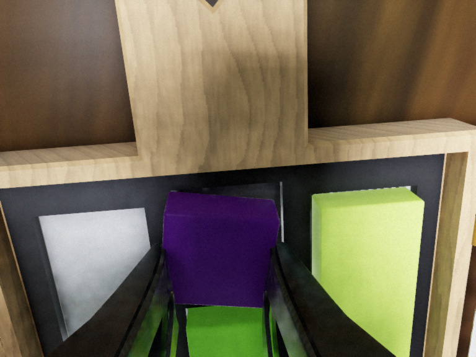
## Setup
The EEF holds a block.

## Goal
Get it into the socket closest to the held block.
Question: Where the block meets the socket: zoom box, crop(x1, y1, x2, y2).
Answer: crop(90, 100, 340, 350)
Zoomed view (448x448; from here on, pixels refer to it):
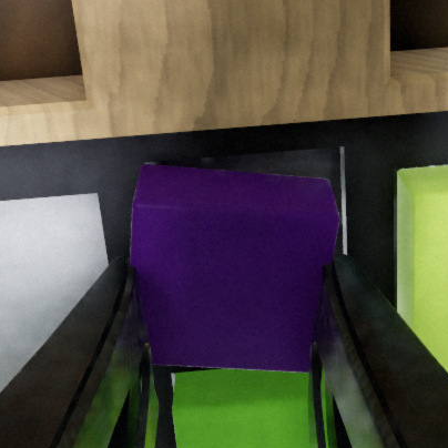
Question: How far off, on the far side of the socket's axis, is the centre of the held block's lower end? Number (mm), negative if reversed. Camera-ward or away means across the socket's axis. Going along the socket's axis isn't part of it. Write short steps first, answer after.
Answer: Leading end at [227, 248], socket at [251, 244]
Gap along the axis ≈ 2.2 mm
Pushed straight in, it lands at [227, 242]
Its miss has a component of 3.6 px to the near side
Scale that way ≈ 5.83 px/mm
Offset = 3.6 / 5.83 = 0.6 mm
Answer: -0.6
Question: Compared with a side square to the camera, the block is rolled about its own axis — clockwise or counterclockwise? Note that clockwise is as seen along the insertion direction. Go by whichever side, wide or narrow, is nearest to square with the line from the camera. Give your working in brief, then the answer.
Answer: Across its leading end, its midline runs from [137, 242] to [316, 254]
Square to the camera, that would run from [137, 250] to [317, 247]
So it's rolled about 6° clockwise
Answer: clockwise
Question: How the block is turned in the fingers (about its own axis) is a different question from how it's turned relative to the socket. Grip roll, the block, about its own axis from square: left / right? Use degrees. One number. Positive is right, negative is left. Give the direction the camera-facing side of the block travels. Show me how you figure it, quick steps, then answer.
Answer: Across its leading end, its midline runs from [137, 242] to [316, 254]
Square in the fingers, that would run from [137, 250] to [317, 246]
So it's rolled about 6° right
Answer: 6
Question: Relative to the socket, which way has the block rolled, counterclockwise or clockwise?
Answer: clockwise
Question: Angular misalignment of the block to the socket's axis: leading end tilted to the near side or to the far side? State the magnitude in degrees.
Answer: near side, 6°
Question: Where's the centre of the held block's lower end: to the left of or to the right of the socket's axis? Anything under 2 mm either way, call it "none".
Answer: left
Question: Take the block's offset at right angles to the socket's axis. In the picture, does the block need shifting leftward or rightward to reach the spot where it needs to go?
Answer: It needs shifting rightward.
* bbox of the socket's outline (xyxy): [142, 145, 349, 335]
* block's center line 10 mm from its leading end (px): [228, 289]
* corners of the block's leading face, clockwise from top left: [141, 161], [330, 176], [304, 325], [133, 315]
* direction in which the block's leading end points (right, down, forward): [-0.05, -0.43, 0.90]
